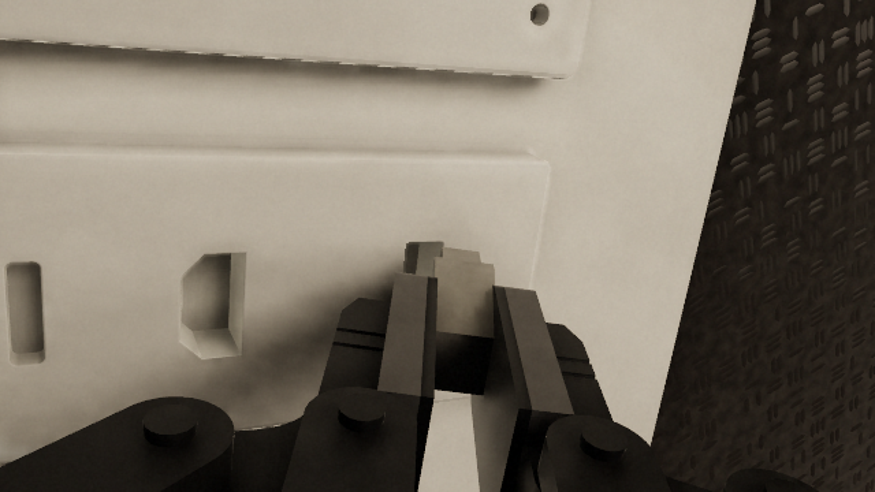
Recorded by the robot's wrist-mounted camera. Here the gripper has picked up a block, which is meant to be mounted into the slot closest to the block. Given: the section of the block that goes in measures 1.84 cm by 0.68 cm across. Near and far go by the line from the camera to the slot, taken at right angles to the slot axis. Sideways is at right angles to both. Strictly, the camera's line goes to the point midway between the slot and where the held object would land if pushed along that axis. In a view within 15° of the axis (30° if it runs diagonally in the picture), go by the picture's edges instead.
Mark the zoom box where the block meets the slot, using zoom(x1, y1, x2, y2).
zoom(320, 120, 630, 430)
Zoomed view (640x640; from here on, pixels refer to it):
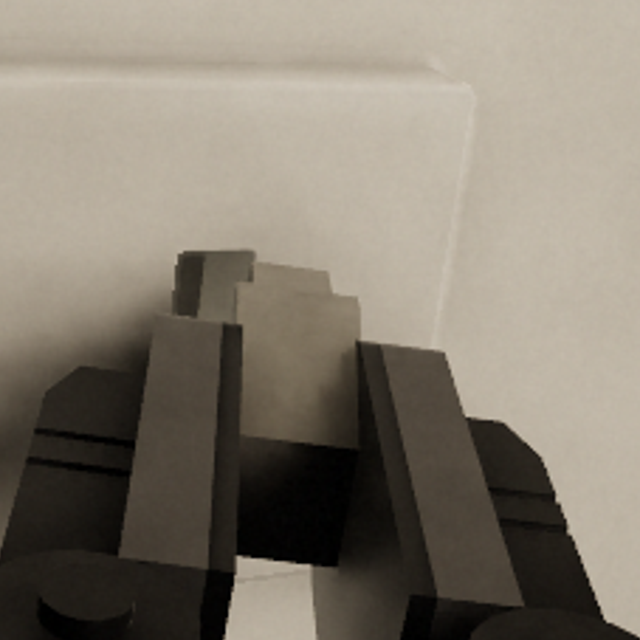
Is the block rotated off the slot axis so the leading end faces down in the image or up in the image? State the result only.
Up
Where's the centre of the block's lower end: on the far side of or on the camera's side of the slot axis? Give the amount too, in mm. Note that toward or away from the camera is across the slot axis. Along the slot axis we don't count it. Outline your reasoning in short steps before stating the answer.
Leading end at [273, 364], slot at [205, 354]
Gap along the axis ≈ 5.9 mm
Pushed straight in, it lands at [244, 338]
Its miss has a component of 18.6 px away from the camera
Scale that way ≈ 9.17 px/mm
Offset = 18.6 / 9.17 = 2.0 mm
Answer: 2.0 mm to the far side
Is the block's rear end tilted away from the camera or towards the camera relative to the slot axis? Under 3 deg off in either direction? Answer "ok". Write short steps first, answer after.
Leading end at [273, 364]
20 mm back along its center line: [282, 467]
If it were straight, that would be at [388, 466]
The difference has a component of 62.5 px towards the camera
At about 10.12 px/mm, that's 62.5 / 10.12 = 6.2 mm
Its rear end leans asin(6.2 / 20) = 18° that way, so its leading end points away from the camera
Answer: Towards
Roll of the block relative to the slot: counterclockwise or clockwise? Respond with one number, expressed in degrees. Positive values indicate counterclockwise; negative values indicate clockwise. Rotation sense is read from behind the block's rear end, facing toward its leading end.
-1
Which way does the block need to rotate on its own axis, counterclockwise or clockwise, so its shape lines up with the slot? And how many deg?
1 deg counterclockwise
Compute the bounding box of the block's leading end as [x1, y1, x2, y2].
[220, 260, 329, 463]
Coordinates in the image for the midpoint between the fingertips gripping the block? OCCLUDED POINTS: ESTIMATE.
[279, 484]
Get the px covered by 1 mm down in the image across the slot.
11.2
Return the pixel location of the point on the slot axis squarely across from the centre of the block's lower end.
[233, 380]
